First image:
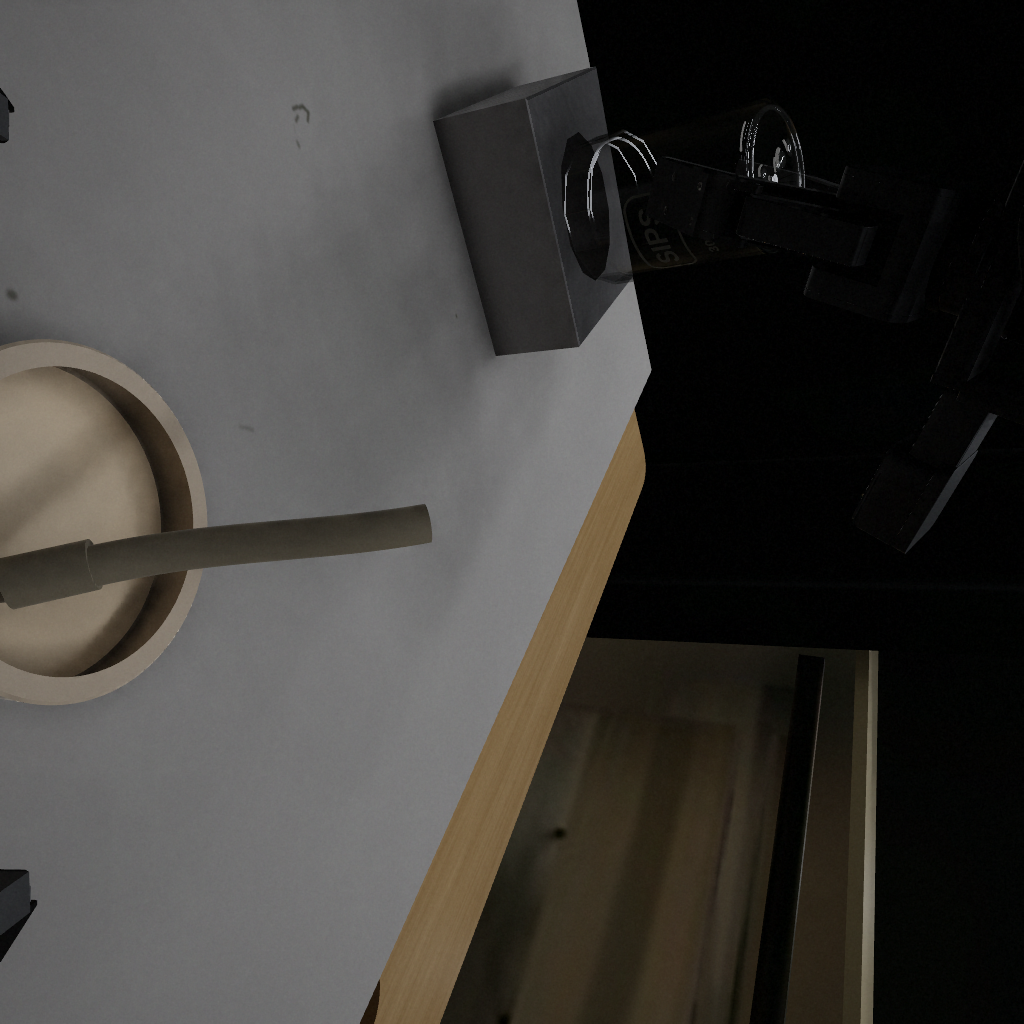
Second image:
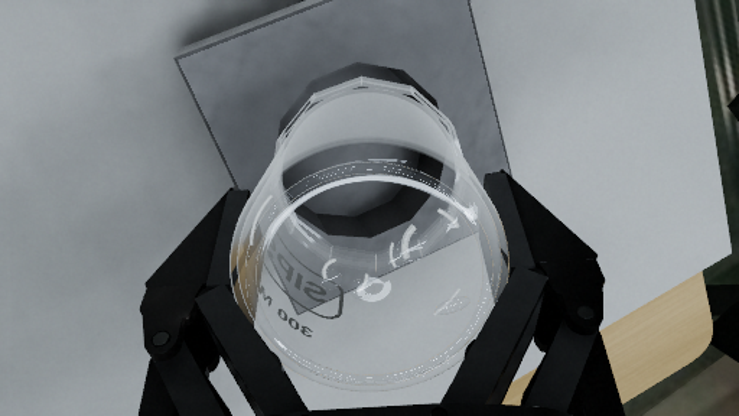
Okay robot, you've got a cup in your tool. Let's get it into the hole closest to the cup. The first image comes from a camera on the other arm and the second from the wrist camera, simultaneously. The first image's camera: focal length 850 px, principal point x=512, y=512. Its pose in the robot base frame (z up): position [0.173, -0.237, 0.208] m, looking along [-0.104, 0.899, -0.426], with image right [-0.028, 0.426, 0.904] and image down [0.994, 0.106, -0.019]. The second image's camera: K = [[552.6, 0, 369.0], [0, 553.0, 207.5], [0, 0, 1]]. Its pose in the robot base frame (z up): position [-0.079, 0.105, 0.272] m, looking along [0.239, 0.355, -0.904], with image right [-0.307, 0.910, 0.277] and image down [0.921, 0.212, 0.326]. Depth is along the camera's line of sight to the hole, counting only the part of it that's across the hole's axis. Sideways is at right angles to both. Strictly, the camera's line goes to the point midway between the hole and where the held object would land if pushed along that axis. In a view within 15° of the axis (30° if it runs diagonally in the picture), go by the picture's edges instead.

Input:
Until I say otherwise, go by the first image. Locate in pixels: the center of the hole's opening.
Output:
x=587, y=208

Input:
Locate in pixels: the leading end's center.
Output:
x=606, y=212

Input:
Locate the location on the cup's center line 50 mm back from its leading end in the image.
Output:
x=688, y=194

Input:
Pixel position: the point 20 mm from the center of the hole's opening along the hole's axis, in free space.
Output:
x=622, y=201

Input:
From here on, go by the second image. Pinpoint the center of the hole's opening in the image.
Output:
x=364, y=155

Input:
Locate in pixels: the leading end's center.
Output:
x=369, y=171

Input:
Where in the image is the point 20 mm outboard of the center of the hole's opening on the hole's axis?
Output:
x=378, y=167

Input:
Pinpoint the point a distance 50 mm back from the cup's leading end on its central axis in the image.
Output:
x=369, y=214

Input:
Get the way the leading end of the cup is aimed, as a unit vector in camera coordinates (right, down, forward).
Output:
[0.00, -0.35, 0.94]

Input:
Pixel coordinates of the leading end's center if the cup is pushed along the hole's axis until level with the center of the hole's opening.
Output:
x=362, y=164

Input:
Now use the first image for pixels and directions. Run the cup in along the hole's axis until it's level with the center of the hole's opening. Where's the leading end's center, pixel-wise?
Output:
x=587, y=215

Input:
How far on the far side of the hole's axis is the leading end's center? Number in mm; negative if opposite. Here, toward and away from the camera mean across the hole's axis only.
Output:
-1.6

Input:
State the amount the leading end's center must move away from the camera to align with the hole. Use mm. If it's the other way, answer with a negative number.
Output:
1.6

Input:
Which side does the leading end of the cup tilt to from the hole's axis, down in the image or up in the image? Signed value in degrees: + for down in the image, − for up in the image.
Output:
2

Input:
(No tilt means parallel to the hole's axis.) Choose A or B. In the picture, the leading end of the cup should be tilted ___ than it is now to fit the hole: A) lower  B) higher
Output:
B

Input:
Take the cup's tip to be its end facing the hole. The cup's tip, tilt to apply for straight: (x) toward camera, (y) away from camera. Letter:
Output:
x

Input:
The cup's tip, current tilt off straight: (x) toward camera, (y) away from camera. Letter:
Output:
y

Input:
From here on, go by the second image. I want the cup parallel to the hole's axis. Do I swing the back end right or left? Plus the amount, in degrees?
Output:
Right, 16°

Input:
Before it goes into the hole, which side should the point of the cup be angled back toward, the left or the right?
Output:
It should be angled back toward the left.
